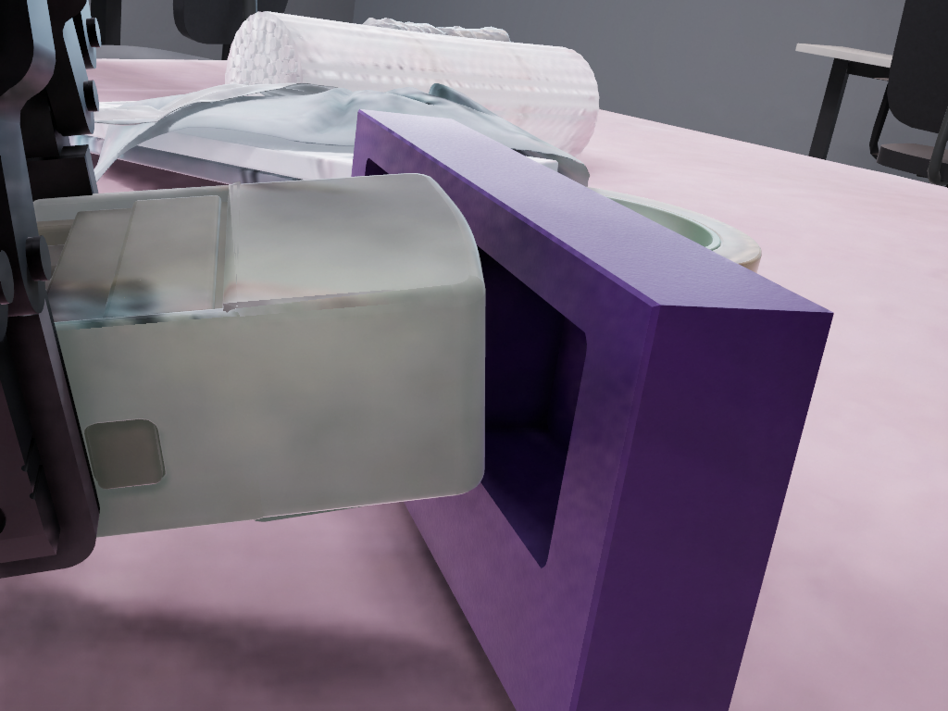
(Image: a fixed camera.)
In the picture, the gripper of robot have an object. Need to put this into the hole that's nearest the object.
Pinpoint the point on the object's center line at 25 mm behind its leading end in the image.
[313, 332]
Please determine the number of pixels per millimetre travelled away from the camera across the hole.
2.3
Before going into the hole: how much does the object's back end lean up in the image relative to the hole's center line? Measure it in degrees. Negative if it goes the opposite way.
-7
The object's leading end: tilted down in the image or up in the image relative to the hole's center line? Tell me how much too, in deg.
7° up
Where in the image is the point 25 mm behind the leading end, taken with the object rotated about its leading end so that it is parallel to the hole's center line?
[316, 313]
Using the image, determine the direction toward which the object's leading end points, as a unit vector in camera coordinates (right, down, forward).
[0.98, -0.09, 0.16]
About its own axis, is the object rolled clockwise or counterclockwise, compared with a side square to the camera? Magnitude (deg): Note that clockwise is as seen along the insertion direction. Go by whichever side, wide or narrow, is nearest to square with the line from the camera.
28° clockwise
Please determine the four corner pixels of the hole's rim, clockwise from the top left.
[468, 238], [589, 336], [544, 573], [441, 427]
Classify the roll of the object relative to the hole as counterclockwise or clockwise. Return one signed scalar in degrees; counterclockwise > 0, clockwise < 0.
-8
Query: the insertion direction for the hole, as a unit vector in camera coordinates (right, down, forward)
[0.94, 0.02, 0.35]
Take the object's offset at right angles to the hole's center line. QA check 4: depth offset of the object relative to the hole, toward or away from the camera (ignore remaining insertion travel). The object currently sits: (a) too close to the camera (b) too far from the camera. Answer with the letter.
b
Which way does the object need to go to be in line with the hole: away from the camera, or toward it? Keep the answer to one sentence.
It needs to go toward the camera.
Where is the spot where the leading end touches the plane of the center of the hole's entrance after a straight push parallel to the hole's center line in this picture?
[500, 320]
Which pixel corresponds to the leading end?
[471, 319]
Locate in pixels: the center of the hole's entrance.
[503, 389]
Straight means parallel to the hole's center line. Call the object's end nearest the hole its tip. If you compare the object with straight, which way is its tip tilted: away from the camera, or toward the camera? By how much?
Toward the camera, 11 degrees
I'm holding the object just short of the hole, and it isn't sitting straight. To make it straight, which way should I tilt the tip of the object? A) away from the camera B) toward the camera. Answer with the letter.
A
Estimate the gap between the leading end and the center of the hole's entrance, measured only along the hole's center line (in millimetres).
5.0
